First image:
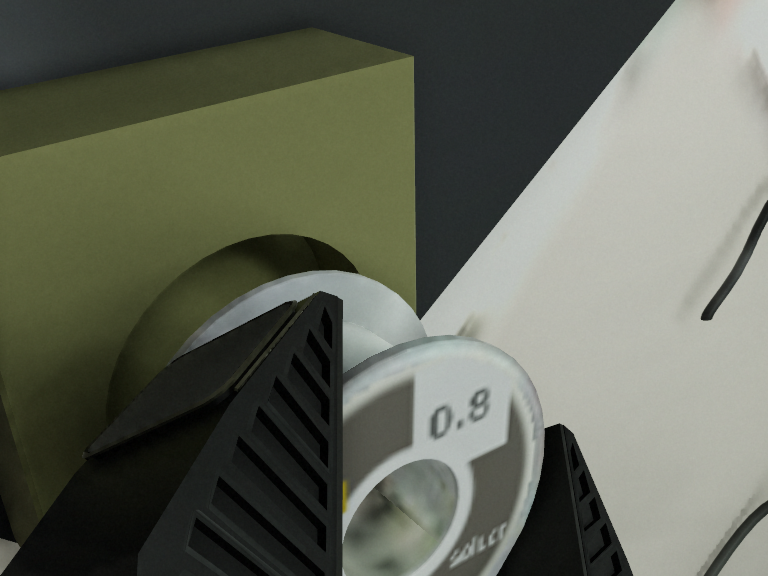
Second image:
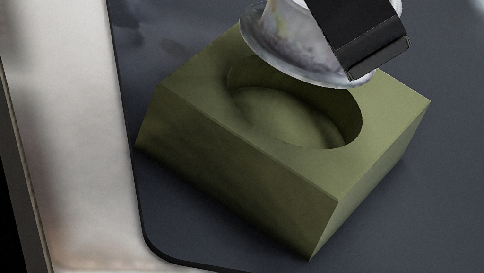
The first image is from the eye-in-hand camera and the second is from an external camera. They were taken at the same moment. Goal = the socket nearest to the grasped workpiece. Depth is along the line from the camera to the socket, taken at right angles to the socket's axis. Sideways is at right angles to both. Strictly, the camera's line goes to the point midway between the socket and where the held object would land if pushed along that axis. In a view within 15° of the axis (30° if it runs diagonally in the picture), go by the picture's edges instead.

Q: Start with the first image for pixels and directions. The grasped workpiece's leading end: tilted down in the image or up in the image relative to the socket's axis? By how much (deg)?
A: 0°
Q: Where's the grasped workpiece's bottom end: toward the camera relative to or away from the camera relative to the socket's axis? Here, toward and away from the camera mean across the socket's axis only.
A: toward
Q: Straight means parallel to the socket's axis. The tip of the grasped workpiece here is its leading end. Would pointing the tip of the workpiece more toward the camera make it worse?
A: No
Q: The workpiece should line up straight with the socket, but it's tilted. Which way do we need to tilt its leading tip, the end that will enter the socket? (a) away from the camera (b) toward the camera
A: b
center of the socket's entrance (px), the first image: x=253, y=376
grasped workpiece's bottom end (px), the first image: x=292, y=429
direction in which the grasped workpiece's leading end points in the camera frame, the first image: [-0.61, -0.33, 0.72]
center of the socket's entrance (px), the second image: x=295, y=99
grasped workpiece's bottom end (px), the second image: x=306, y=47
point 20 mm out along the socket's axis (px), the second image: x=312, y=61
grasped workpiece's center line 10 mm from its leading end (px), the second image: x=315, y=26
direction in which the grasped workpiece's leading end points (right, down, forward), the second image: [-0.32, 0.77, 0.56]
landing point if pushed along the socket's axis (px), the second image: x=287, y=89
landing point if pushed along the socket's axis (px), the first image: x=226, y=372
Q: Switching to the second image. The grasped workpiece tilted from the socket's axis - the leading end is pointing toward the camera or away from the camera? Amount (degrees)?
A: 3° toward
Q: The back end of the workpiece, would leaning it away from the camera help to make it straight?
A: No
